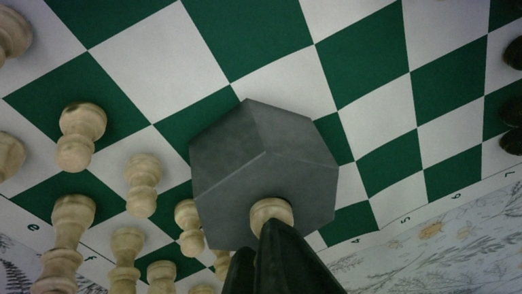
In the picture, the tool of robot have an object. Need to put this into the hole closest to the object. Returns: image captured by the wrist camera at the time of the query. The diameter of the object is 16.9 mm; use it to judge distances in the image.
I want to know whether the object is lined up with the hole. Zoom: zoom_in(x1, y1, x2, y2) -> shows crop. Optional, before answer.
zoom_in(230, 170, 330, 270)
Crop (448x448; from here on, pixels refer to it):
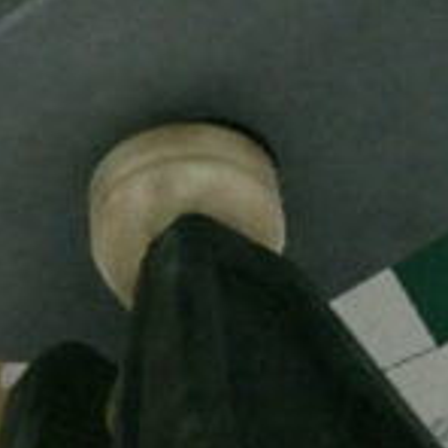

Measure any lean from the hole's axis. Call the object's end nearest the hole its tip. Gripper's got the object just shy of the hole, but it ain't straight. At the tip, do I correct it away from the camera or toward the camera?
Toward

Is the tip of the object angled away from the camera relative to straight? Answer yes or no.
yes

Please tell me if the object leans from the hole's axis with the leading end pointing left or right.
Right

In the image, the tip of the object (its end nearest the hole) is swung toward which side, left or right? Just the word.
right

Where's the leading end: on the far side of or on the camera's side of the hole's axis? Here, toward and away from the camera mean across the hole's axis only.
Camera's side
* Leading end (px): (183, 189)
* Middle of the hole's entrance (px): (184, 185)
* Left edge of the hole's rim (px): (91, 215)
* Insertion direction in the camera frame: [-0.22, -0.63, 0.75]
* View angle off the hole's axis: 52.3 degrees
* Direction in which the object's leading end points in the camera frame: [-0.05, -0.57, 0.82]
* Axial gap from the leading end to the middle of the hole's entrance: 2.2 mm
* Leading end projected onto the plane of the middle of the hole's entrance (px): (177, 170)
